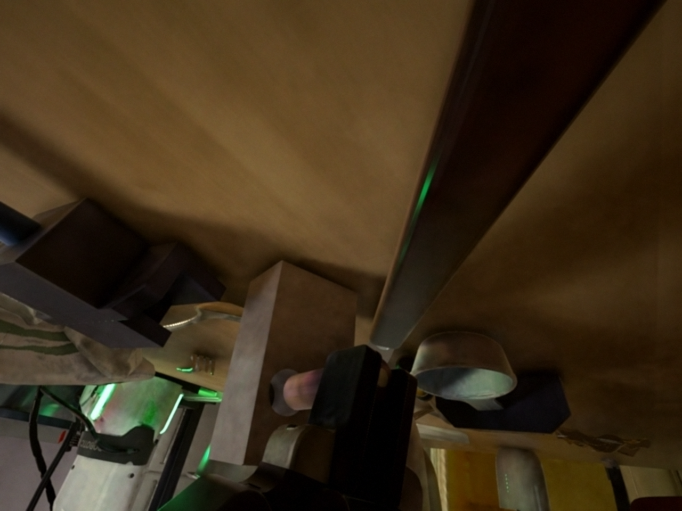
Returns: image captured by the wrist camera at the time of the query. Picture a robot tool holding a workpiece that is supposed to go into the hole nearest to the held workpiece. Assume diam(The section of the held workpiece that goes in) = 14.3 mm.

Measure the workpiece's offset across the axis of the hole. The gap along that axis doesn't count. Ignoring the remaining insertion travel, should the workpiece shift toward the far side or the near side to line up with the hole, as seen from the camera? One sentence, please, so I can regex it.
It should shift toward the far side.
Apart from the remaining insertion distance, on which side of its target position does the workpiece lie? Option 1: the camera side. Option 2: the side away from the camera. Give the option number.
1
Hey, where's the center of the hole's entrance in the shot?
[287, 391]
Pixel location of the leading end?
[297, 391]
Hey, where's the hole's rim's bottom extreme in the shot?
[289, 416]
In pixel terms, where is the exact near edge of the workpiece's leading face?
[282, 393]
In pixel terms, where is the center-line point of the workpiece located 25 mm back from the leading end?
[332, 385]
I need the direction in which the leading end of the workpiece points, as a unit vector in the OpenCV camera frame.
[-0.64, 0.38, 0.67]
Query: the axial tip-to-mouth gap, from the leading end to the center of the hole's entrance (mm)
11.1
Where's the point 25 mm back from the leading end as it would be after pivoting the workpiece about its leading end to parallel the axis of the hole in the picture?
[333, 387]
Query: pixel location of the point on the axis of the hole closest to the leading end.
[301, 390]
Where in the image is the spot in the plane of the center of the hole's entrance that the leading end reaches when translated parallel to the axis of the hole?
[283, 393]
